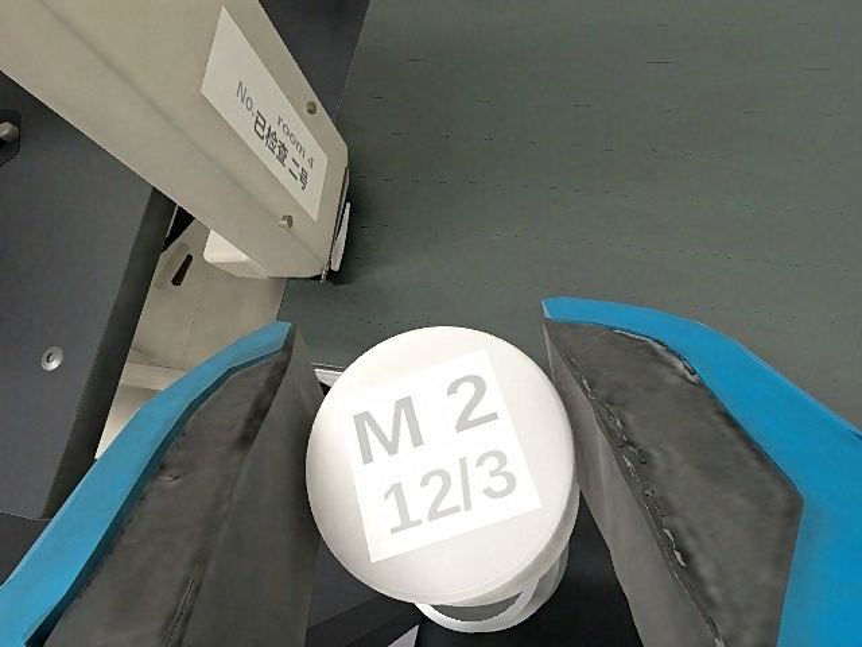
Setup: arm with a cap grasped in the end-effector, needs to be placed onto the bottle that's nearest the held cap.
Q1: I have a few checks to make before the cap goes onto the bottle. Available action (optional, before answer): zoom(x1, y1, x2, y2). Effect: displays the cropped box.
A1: zoom(110, 127, 630, 647)
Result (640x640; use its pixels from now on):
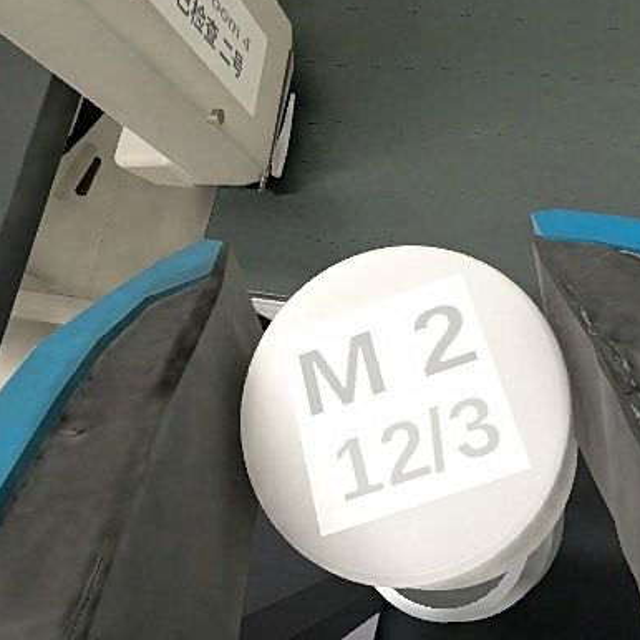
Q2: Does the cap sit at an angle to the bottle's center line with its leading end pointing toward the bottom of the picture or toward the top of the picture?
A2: Down
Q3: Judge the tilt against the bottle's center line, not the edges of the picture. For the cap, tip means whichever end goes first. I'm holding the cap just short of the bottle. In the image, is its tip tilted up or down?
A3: Down
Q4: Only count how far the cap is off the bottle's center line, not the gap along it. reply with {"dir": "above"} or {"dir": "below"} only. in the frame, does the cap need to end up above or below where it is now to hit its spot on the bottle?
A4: {"dir": "below"}
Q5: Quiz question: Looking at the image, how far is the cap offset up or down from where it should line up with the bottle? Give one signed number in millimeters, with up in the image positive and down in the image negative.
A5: +14 mm
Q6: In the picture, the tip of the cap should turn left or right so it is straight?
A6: left
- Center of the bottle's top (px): [439, 521]
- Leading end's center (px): [435, 435]
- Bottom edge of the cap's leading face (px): [435, 589]
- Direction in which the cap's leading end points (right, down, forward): [0.22, 0.42, 0.88]
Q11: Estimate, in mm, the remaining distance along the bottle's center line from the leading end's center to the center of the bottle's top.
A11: Unclear when looking along the axis: probably 25 to 41 mm. A look from the side would settle it.
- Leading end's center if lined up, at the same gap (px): [407, 539]
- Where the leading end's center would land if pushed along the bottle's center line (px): [459, 443]
